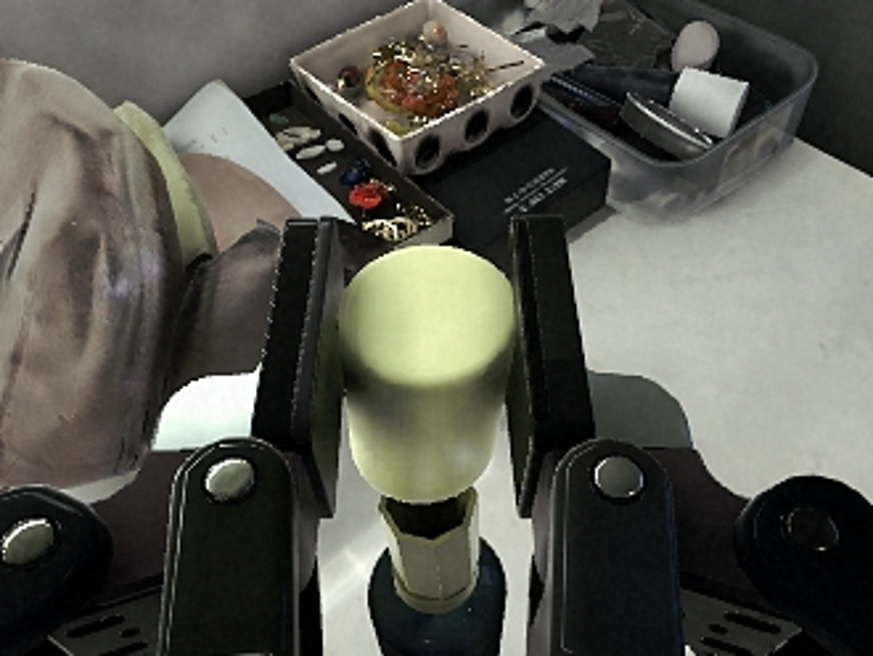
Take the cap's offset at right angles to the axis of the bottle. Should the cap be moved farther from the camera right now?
Yes
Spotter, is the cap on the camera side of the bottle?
Yes
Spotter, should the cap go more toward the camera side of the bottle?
No
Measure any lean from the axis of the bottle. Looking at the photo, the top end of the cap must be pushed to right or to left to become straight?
left
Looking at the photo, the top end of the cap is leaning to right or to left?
right
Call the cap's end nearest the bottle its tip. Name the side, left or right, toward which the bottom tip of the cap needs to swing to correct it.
right
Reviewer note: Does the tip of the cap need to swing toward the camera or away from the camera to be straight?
The tip needs to swing 2° toward the camera.
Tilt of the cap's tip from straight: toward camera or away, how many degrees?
Away, 2°
